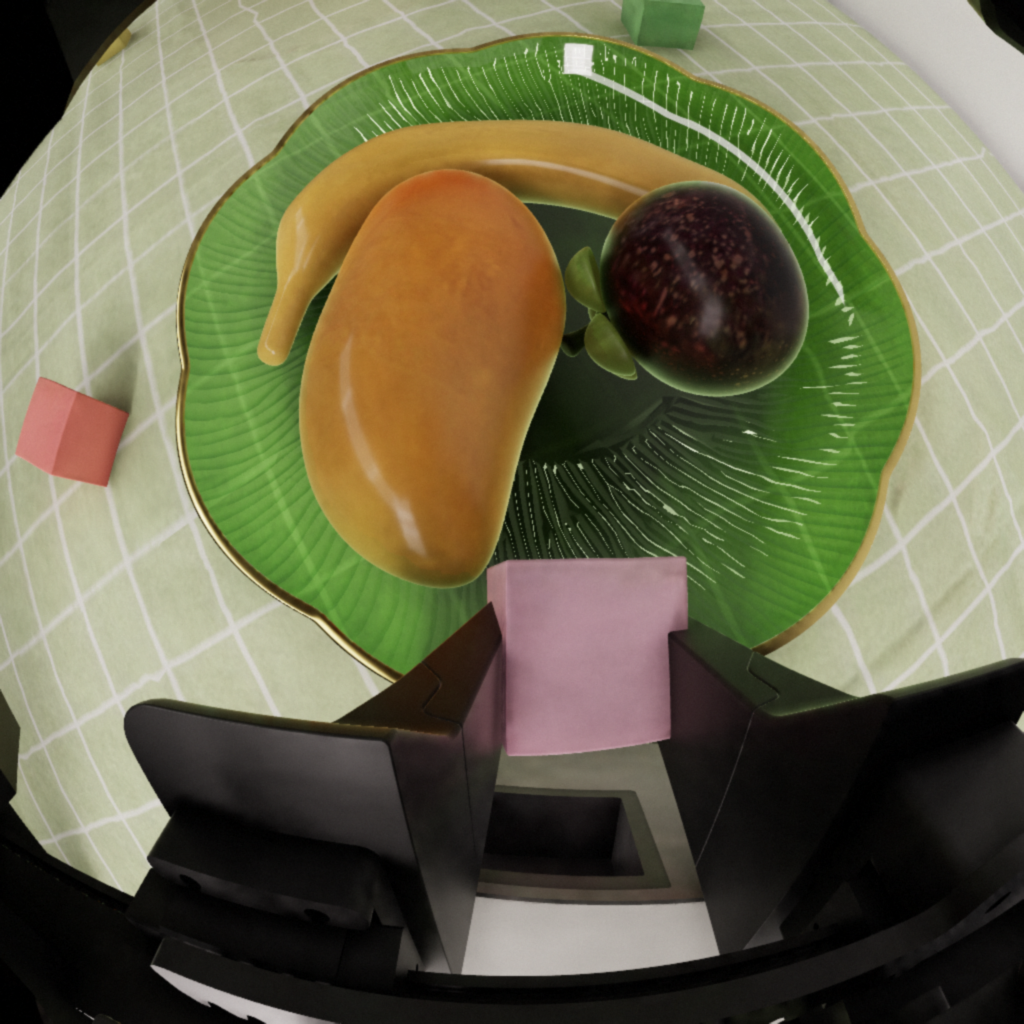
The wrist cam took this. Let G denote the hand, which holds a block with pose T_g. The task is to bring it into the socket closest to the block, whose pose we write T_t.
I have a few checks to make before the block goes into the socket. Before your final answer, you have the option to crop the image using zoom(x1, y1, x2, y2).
zoom(340, 470, 790, 920)
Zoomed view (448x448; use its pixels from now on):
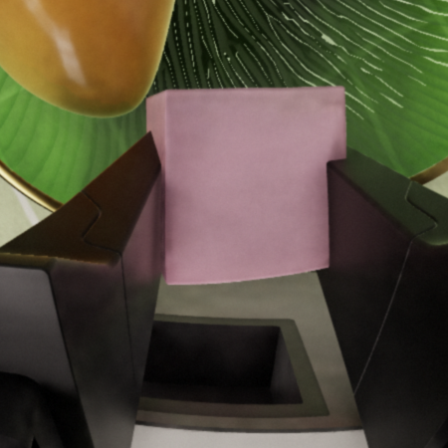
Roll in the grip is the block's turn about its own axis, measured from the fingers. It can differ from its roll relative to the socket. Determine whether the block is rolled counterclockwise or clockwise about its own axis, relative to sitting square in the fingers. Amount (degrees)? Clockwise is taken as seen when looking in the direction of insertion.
counterclockwise, 8°
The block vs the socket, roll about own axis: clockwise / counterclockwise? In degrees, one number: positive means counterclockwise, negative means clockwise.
11
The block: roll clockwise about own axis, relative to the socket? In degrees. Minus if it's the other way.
-11
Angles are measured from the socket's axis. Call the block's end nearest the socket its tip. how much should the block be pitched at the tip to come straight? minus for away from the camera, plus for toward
-2°
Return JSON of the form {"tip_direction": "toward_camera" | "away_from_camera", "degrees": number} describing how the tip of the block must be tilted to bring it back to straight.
{"tip_direction": "away_from_camera", "degrees": 2}
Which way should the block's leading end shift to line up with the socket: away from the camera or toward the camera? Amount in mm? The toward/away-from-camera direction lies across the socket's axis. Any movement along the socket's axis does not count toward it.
toward, 2.5 mm
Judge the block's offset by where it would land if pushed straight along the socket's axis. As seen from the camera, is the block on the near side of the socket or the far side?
far
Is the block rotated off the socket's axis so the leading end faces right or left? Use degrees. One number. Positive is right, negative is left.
6
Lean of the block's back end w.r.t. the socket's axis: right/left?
left
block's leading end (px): (235, 255)
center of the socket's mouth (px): (210, 357)
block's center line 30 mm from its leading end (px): (234, 112)
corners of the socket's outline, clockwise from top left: (140, 317), (279, 326), (304, 404), (115, 393)
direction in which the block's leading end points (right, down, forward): [0.02, 0.99, -0.15]
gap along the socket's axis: 23.7 mm
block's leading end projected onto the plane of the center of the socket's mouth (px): (224, 353)
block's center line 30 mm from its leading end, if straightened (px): (248, 112)
